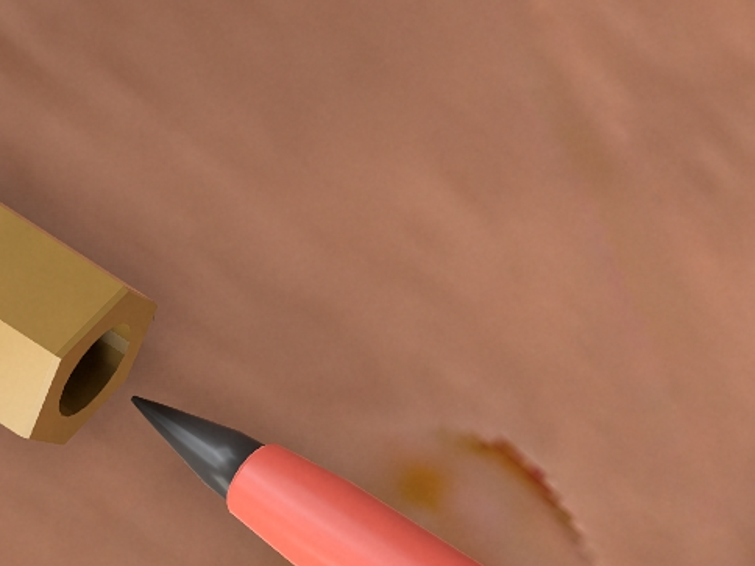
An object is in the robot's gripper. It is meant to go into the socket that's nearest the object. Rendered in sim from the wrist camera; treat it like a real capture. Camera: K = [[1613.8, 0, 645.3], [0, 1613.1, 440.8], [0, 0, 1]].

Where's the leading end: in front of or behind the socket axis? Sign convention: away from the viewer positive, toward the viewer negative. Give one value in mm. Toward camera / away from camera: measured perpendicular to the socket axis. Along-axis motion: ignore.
4.7
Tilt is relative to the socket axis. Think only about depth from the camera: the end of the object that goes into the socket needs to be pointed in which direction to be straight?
Toward the camera
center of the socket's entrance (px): (95, 370)
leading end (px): (133, 398)
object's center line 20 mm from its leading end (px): (308, 513)
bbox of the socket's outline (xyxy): [59, 323, 130, 416]
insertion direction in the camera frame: [-0.84, -0.54, 0.02]
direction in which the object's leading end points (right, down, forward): [-0.84, -0.52, 0.19]
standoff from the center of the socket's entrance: 2.7 mm
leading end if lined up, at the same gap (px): (121, 387)
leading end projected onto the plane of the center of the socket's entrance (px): (107, 381)
